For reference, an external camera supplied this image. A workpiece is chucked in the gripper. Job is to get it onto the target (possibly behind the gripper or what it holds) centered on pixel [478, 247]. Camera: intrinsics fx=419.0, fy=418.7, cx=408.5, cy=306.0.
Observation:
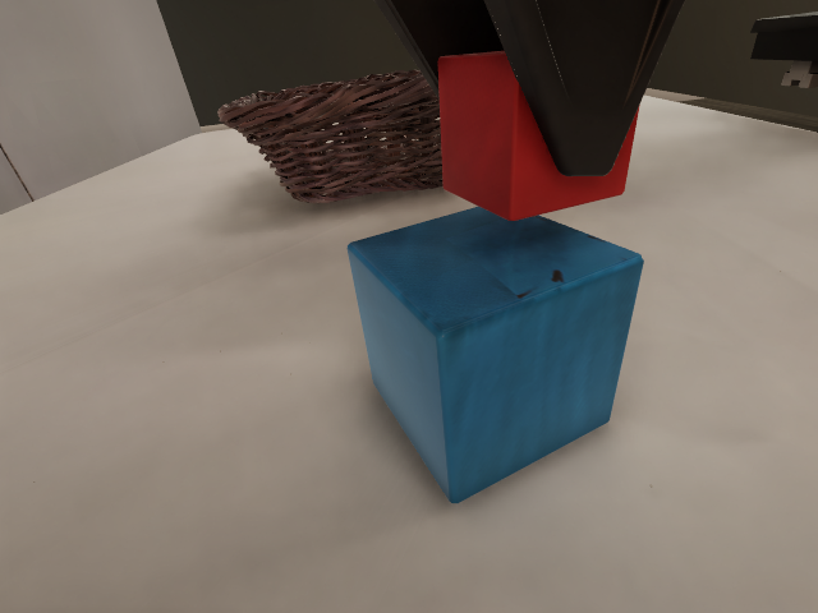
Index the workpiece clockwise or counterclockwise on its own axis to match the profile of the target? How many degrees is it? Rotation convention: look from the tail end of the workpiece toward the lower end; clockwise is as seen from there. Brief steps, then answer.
Across its lower end, its midline runs from (471, 204) to (577, 181)
Matched to the target, that would run from (473, 205) to (575, 181)
So it's rolled about 2° clockwise
Answer: counterclockwise, 2 degrees

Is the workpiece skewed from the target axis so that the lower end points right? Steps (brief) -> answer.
Lower end at (527, 192)
10 mm back along its center line: (530, 147)
If it were straight, that would be at (529, 147)
The difference has a component of 1.5 px right
At about 4.73 px/mm, that's 1.5 / 4.73 = 0.3 mm
Its tail end leans asin(0.3 / 10) = 2° that way, so its lower end points left
Answer: no

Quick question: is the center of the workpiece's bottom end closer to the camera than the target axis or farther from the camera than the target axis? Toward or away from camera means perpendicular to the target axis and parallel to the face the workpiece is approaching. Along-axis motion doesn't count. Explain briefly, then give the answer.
Lower end at (527, 192), target at (478, 247)
Gap along the axis ≈ 9.7 mm
Pushed straight on, it lands at (525, 231)
Its miss has a component of 14.9 px farther from the camera
Scale that way ≈ 1.7 px/mm
Offset = 14.9 / 1.7 = 8.8 mm
Answer: farther

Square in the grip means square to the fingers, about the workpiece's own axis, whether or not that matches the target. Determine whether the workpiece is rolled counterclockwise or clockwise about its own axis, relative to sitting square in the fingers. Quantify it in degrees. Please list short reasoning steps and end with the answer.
Across its lower end, its midline runs from (471, 204) to (577, 181)
Square in the fingers, that would run from (472, 205) to (577, 181)
So it's rolled about 1° clockwise
Answer: clockwise, 1 degree

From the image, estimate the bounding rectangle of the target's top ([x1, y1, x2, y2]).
[344, 198, 648, 336]

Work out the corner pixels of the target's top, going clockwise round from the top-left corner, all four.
(344, 242), (500, 198), (648, 254), (438, 336)

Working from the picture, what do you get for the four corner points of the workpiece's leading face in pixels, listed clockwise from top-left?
(441, 190), (539, 170), (625, 195), (510, 223)

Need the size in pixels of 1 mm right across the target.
4.3

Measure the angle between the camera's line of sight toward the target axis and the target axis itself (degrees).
65 degrees

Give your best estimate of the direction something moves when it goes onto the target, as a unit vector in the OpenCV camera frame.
[0.11, 0.84, 0.53]
